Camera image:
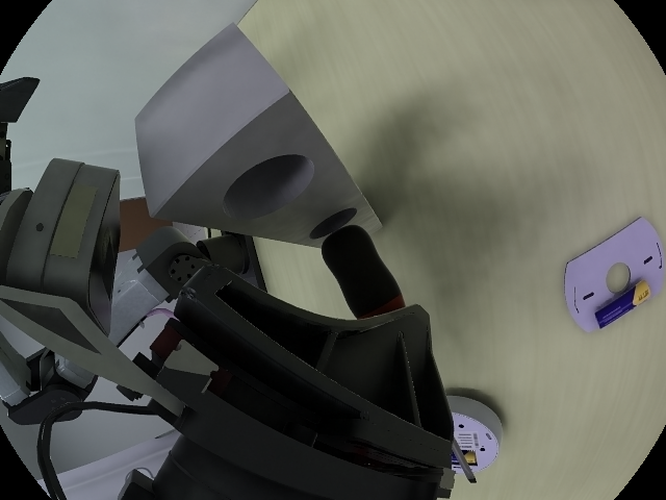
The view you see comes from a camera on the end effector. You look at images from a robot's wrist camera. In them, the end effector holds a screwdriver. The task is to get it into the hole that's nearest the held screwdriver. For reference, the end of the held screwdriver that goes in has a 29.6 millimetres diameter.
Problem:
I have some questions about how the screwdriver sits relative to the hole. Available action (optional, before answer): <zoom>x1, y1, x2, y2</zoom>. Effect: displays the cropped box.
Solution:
<zoom>250, 170, 400, 320</zoom>
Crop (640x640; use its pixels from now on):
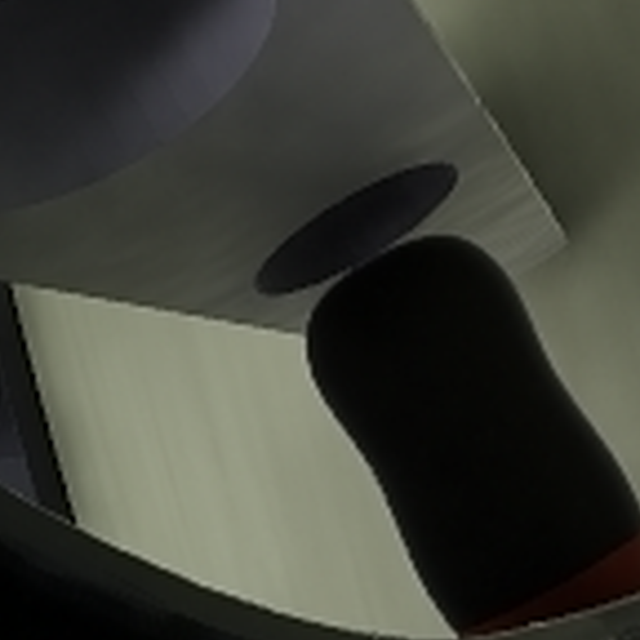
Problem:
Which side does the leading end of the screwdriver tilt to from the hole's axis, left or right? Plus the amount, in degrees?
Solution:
right, 1°
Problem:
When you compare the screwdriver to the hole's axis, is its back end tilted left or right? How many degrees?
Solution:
left, 1°
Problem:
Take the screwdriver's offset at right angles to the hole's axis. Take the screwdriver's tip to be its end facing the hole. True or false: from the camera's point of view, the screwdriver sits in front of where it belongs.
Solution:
False
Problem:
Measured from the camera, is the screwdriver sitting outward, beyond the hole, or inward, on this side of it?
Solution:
Outward
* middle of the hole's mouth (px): [358, 231]
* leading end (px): [375, 266]
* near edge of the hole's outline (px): [339, 201]
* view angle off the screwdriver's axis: 76°
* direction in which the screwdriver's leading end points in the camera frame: [-0.48, -0.86, 0.19]
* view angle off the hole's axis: 74°
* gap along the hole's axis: 3.1 mm
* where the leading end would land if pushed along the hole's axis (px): [364, 247]
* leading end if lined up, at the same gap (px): [369, 251]
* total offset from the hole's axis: 8.4 mm
